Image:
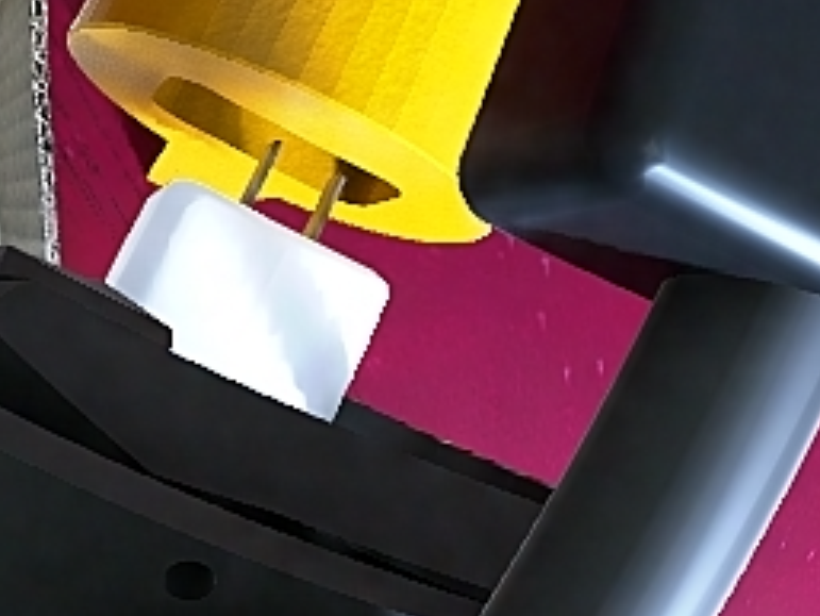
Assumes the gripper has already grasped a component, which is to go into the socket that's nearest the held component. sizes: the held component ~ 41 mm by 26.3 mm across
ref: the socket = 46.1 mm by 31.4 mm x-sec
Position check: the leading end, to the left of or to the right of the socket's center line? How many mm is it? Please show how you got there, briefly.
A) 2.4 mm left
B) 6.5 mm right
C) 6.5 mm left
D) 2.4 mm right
Leading end at (306, 160), socket at (272, 146)
Gap along the axis ≈ 1.5 mm
Pushed straight in, it lands at (310, 152)
Its miss has a component of 36.9 px to the right
Scale that way ≈ 5.67 px/mm
Offset = 36.9 / 5.67 = 6.5 mm
Final answer: B
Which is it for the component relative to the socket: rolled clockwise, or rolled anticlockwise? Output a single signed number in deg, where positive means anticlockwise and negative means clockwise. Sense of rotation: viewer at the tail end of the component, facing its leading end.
-1
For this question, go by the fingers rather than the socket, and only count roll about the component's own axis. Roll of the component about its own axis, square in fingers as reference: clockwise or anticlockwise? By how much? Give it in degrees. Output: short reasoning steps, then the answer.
Across its leading end, its midline runs from (271, 141) to (341, 178)
Square in the fingers, that would run from (271, 140) to (341, 178)
So it's rolled about 2° anticlockwise
Final answer: 2° anticlockwise
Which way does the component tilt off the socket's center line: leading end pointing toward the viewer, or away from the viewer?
Away
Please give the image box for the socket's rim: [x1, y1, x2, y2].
[145, 70, 414, 209]
